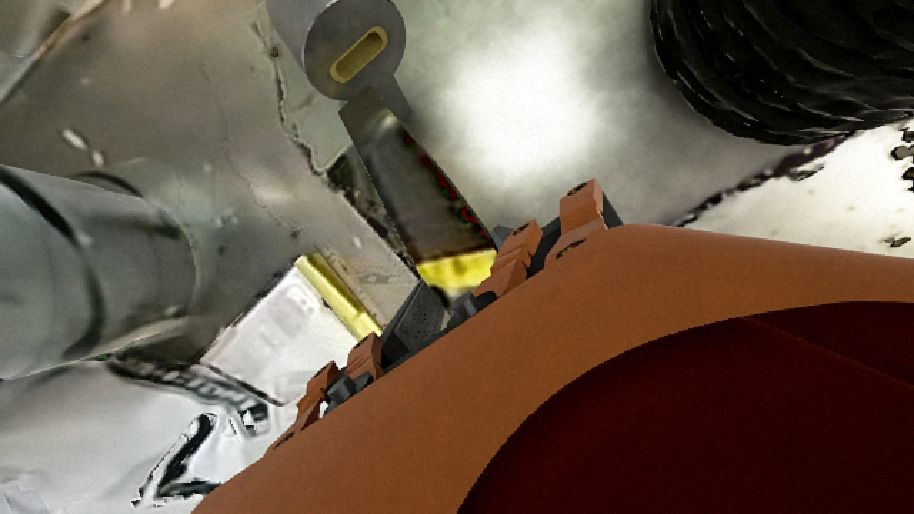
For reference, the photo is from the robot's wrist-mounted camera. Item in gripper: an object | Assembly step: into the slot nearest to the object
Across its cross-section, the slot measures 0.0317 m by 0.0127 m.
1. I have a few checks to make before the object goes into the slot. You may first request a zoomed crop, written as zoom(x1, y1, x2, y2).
zoom(200, 0, 480, 280)
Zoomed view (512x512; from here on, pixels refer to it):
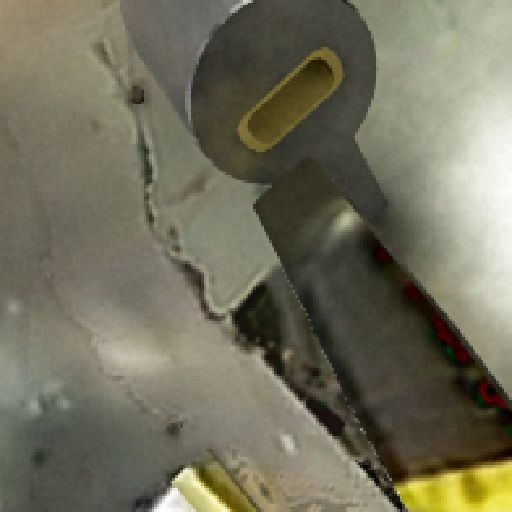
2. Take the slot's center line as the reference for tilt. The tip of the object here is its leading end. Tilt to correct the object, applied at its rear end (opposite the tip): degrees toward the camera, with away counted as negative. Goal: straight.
-6°
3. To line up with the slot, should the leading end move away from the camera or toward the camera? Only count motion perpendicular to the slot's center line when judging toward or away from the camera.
toward
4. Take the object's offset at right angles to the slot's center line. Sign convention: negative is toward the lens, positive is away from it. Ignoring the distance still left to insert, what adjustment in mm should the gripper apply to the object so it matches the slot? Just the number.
-12.7
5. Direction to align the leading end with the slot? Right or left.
right
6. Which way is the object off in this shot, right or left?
It's off to the left.
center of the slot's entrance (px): (291,102)
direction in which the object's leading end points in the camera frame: [-0.54, -0.83, 0.13]
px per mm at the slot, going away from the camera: 2.8
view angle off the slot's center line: 49 deg
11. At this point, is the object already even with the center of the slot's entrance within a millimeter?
no
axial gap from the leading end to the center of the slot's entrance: 12.0 mm
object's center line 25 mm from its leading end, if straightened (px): (328,248)
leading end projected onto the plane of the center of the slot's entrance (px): (269,159)
